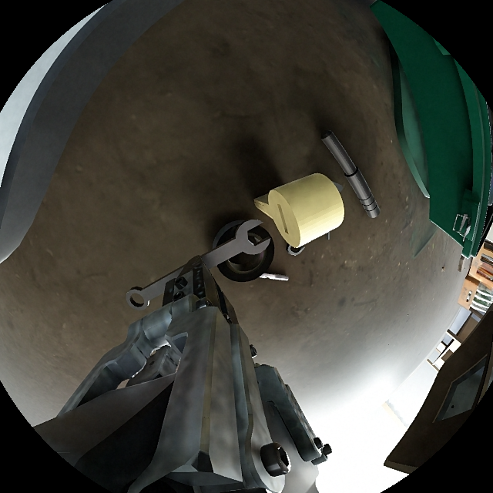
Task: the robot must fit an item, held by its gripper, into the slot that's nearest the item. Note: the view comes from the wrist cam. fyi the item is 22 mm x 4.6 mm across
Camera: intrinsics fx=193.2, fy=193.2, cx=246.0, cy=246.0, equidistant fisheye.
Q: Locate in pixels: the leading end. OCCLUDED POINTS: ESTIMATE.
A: (266, 229)
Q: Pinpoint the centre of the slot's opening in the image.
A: (283, 219)
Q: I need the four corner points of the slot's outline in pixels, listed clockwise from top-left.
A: (277, 203), (280, 204), (288, 234), (285, 232)
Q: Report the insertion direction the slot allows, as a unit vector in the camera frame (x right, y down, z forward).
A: [0.90, -0.42, 0.11]
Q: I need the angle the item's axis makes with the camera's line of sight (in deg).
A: 80.5°
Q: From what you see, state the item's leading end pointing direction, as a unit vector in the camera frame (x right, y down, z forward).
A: [0.88, -0.47, 0.03]
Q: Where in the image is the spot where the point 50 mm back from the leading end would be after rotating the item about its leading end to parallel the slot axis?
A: (192, 263)
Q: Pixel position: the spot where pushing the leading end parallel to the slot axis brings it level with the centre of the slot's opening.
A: (288, 219)
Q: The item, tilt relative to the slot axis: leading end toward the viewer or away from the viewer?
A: toward
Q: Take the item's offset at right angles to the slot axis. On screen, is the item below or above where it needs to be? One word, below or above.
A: below
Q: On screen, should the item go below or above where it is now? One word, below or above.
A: above
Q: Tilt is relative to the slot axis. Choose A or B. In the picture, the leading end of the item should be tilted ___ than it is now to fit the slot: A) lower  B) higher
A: A
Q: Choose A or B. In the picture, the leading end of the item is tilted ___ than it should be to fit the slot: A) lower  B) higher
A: B
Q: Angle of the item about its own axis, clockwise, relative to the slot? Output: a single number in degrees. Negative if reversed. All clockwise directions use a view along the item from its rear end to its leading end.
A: -9.6
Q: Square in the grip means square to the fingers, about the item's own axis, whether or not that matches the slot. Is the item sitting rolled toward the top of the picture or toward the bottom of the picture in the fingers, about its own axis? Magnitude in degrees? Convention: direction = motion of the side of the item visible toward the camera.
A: up, 10.3°
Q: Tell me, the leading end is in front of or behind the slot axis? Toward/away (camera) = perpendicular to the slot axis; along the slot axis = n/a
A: in front
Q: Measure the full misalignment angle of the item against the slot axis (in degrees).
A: 5.3°
